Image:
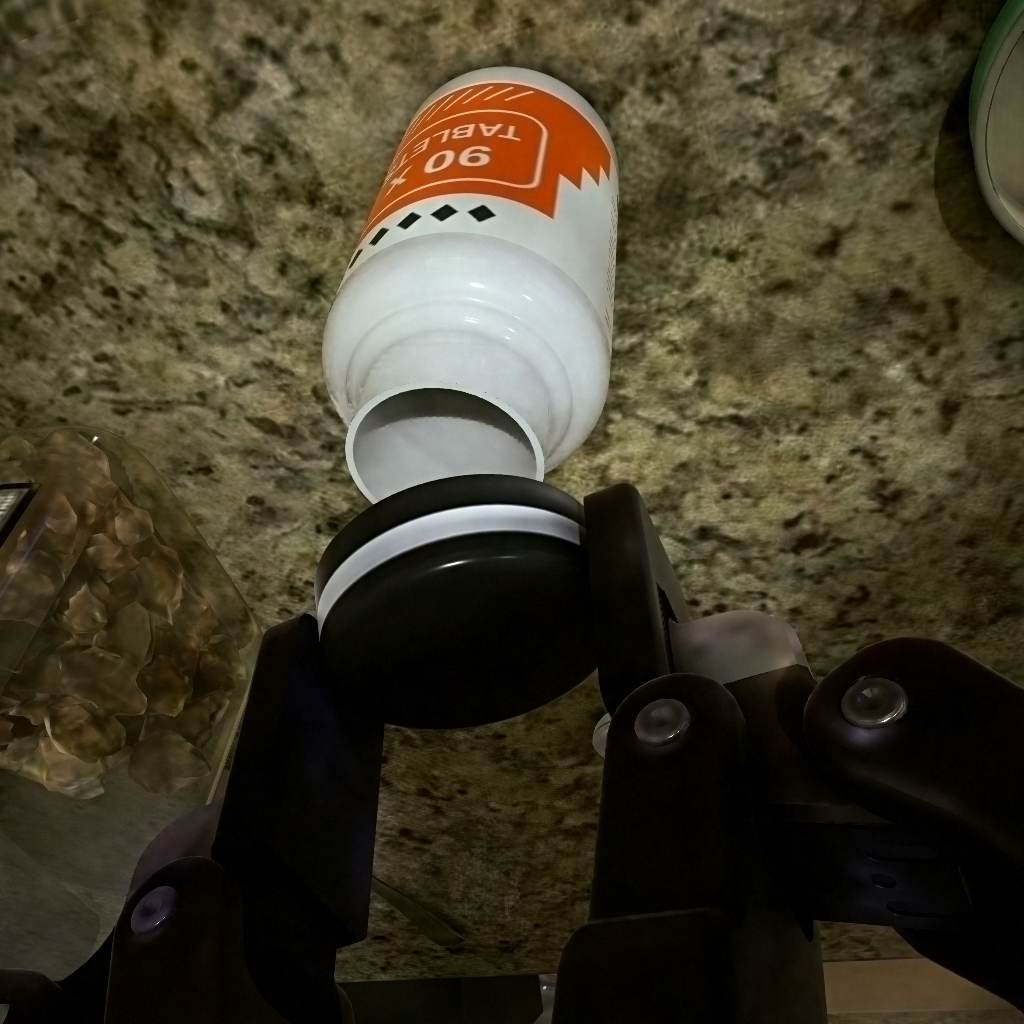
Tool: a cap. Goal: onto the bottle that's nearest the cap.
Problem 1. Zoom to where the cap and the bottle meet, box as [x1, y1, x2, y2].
[280, 380, 720, 820]
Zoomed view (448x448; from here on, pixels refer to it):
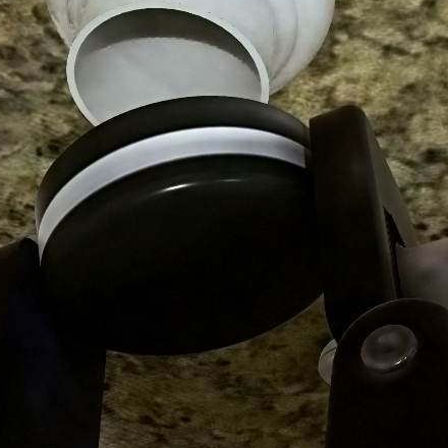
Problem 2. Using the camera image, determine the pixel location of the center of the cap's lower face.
(183, 194)
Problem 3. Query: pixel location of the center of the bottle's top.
(167, 84)
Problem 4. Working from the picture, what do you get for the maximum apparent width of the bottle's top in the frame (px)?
206
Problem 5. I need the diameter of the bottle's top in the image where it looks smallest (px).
154
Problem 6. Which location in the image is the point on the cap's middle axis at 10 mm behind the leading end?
(196, 254)
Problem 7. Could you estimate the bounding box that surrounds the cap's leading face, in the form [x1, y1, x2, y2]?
[35, 93, 325, 278]
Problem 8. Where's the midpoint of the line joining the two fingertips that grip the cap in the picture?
(190, 232)
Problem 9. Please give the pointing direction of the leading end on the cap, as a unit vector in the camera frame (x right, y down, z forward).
[-0.20, -0.75, 0.64]
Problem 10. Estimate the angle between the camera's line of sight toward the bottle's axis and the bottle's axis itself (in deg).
41.5
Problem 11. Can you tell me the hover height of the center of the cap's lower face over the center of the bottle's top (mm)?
23.7
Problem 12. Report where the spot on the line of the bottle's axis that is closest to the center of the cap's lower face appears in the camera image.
(142, 195)
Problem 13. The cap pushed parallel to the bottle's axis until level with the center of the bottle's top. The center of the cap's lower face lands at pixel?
(204, 83)
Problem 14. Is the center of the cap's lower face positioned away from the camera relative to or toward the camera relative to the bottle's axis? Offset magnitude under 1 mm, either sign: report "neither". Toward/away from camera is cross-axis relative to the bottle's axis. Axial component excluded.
Toward
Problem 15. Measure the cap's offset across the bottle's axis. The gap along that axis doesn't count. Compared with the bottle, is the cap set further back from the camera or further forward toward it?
Further forward
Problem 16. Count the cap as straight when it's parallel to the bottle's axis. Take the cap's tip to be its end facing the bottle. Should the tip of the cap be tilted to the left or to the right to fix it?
The tip should be tilted to the right.
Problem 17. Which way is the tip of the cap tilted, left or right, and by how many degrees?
Left, 18.0 degrees
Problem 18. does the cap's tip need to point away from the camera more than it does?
yes
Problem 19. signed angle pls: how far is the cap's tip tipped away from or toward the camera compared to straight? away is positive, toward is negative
-3.1°
